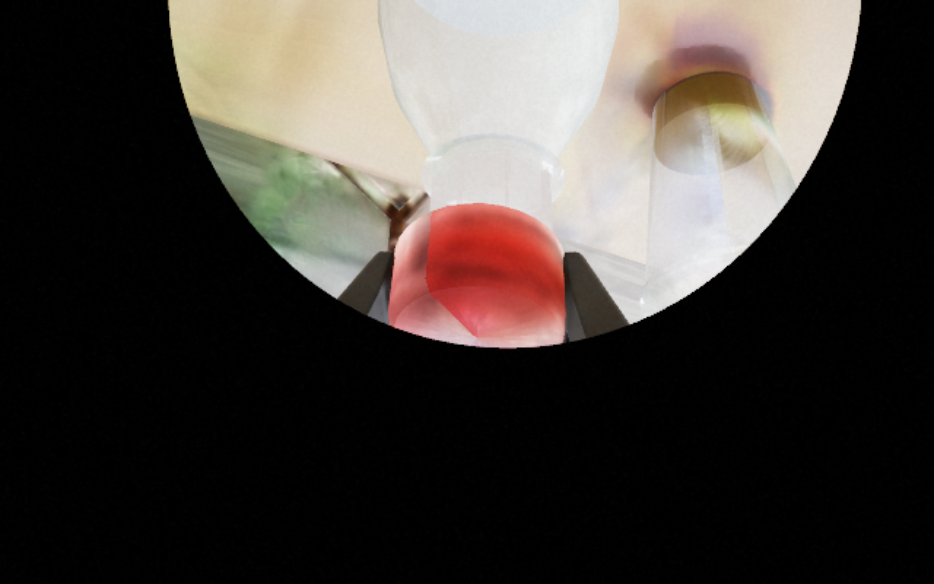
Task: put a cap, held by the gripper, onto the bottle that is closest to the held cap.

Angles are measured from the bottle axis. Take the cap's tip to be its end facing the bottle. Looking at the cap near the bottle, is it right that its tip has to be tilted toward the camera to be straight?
Yes

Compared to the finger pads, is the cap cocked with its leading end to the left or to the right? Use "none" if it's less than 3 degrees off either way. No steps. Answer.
none

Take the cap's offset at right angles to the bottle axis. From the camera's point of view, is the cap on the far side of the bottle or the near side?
The near side
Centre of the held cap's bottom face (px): [479, 263]
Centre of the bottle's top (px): [490, 237]
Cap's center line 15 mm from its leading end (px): [477, 328]
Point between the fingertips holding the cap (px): [479, 275]
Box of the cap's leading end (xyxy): [394, 203, 564, 313]
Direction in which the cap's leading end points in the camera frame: [0.03, -0.79, 0.61]
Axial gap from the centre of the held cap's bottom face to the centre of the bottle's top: 14.2 mm
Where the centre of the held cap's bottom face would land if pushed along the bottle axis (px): [481, 201]
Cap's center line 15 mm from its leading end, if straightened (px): [477, 335]
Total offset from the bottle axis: 13.7 mm
